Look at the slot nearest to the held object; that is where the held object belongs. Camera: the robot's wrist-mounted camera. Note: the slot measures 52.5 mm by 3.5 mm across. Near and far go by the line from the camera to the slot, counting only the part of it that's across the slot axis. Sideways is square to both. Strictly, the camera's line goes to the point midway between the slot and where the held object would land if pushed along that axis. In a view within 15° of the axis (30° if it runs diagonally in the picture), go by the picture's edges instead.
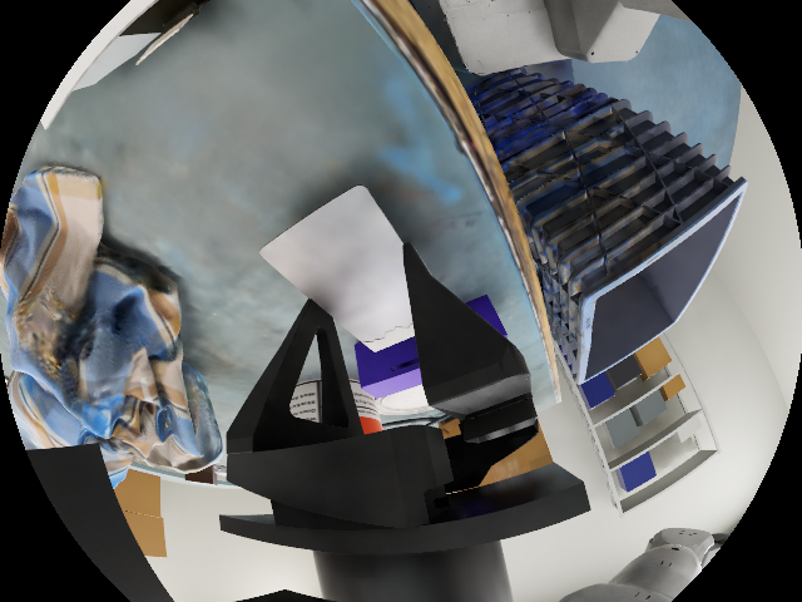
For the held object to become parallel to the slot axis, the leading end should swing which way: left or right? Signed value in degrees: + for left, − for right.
7
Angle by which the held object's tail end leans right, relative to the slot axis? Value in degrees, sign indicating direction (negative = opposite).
-7
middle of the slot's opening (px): [425, 357]
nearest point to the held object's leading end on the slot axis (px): [411, 335]
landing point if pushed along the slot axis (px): [424, 358]
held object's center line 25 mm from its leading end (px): [390, 314]
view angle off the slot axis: 26 deg
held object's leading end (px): [411, 336]
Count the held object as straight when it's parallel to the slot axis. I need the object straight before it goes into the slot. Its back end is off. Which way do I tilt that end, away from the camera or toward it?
Toward the camera.
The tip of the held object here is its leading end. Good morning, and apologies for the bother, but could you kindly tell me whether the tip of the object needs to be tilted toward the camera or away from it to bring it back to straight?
Away
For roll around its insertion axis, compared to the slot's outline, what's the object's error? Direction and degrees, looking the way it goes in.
Clockwise 2°
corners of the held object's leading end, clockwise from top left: [374, 350], [449, 317], [450, 320], [374, 352]
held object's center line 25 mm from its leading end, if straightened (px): [397, 314]
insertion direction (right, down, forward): [0.31, 0.55, 0.78]
